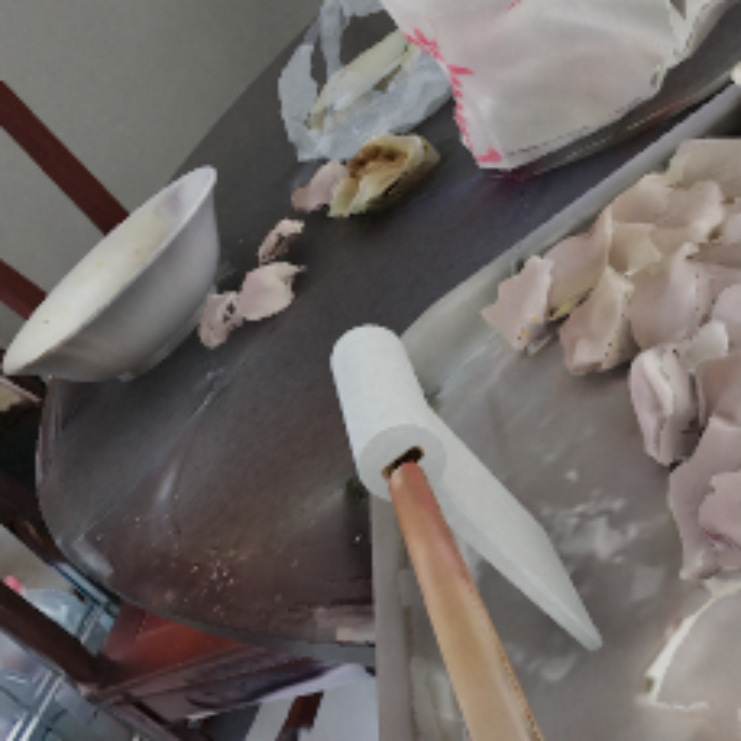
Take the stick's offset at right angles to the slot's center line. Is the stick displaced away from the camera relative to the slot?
No
